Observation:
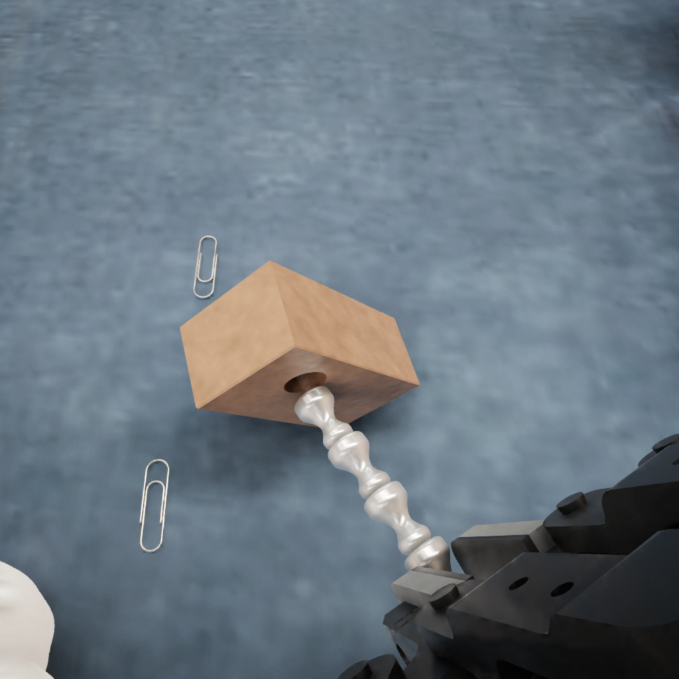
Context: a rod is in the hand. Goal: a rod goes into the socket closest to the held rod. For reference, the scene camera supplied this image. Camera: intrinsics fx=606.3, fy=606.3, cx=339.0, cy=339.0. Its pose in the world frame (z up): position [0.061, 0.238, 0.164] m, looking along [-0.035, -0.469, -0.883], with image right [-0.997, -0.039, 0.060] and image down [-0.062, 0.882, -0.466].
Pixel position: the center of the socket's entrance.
x=305, y=382
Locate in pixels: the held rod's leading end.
x=310, y=398
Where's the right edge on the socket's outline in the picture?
x=326, y=376
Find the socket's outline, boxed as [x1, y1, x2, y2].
[283, 372, 326, 392]
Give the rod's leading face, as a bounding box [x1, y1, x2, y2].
[292, 384, 326, 411]
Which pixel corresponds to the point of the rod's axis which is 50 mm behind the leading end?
x=425, y=556
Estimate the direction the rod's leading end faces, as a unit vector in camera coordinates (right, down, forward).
[-0.56, -0.69, 0.47]
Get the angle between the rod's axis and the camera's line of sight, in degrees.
65.0 degrees
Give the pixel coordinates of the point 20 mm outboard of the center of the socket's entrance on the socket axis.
x=326, y=453
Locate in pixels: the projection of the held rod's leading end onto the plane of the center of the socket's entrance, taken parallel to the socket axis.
x=307, y=390
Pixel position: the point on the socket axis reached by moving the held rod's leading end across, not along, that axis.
x=307, y=390
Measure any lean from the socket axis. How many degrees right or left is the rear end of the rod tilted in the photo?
17.8° right.
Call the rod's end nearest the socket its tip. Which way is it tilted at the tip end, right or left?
left
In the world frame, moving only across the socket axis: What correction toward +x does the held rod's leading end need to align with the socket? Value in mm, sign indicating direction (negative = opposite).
1
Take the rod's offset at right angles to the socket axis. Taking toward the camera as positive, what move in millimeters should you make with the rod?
6 mm
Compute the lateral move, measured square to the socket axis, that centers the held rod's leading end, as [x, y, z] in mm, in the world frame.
[0.7, 0.2, 5.9]
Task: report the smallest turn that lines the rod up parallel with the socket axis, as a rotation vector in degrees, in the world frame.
[-7, -2, -17]
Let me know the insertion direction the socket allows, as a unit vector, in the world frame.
[0.32, -0.95, 0.00]
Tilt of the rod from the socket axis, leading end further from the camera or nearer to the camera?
further
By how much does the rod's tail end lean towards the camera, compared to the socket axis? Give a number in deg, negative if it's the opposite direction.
5.2
